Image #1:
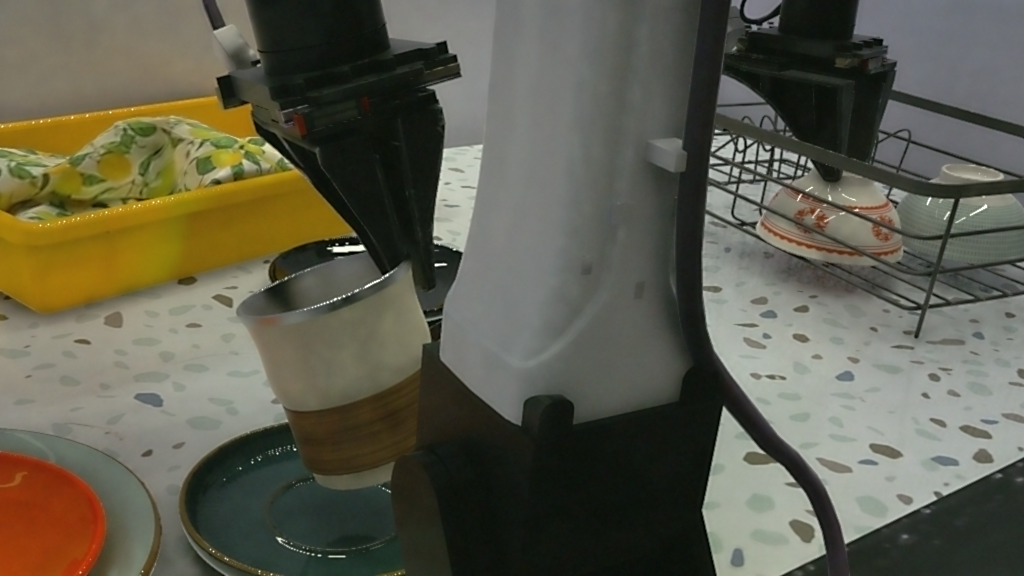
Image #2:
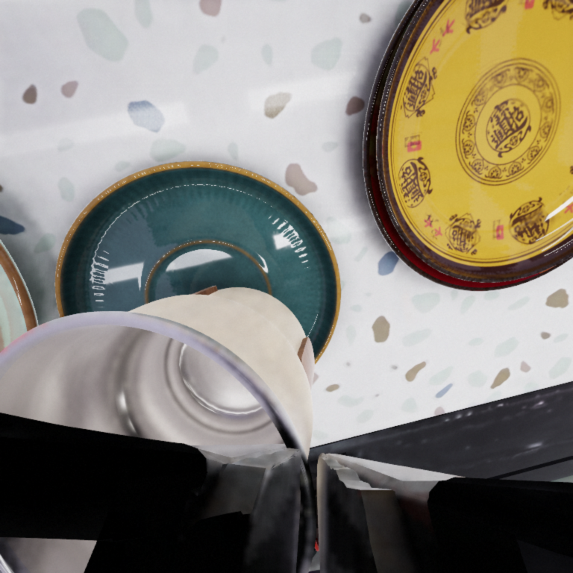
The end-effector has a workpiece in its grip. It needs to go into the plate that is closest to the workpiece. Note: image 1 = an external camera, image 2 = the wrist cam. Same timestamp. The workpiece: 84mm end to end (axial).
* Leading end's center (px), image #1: (384,454)
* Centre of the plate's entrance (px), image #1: (338,489)
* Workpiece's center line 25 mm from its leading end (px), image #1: (366,404)
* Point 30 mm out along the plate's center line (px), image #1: (340,431)
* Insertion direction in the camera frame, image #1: [-0.08, 0.93, 0.36]
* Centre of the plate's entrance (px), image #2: (208,309)
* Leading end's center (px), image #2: (241,354)
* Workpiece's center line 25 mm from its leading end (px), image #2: (223,376)
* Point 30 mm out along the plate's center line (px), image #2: (201,340)
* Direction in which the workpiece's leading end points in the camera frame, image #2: [0.14, -0.14, 0.98]
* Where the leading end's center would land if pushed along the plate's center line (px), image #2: (241,330)
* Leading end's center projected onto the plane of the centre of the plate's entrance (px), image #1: (382,497)
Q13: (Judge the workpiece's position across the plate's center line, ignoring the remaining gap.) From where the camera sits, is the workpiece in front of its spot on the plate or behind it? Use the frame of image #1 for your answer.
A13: in front
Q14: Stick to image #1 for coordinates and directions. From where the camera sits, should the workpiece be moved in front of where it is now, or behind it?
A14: behind
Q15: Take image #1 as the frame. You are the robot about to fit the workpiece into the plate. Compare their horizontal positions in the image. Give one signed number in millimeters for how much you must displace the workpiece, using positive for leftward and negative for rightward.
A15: +20.0 mm
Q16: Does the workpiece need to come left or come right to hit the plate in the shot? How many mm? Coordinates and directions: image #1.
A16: Left, 20.0 mm
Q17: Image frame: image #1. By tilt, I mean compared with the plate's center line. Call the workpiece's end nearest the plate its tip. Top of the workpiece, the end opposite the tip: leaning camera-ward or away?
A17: Away
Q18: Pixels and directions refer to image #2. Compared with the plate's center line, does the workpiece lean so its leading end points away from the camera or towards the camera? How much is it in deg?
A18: 12 deg away
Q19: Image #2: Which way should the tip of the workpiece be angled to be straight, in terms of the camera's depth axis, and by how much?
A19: Toward the camera, 12°
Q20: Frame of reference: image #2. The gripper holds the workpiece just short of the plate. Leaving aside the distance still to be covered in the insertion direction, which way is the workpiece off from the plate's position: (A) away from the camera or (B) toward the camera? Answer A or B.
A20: A
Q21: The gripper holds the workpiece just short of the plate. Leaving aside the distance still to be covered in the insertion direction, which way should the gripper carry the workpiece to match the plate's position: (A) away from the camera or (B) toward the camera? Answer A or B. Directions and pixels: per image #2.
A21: B
